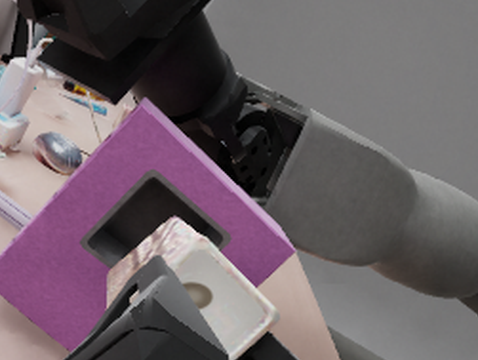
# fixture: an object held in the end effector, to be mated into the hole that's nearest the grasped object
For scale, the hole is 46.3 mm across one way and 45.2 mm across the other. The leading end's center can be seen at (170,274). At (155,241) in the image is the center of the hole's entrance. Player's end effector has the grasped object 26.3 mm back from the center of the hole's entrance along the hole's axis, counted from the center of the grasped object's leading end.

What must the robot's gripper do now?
Swing the object's back end 9.5° left and 6.1° to the far side, pivoting on its leading end. Roll it 6.3° counterclockwise, as seen from its back end. Shift the object 6.3 mm left and 4.1 mm to the near side. Then push it straight in.
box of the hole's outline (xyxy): [85, 172, 225, 302]
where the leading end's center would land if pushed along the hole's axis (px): (169,249)
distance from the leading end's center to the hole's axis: 7.5 mm
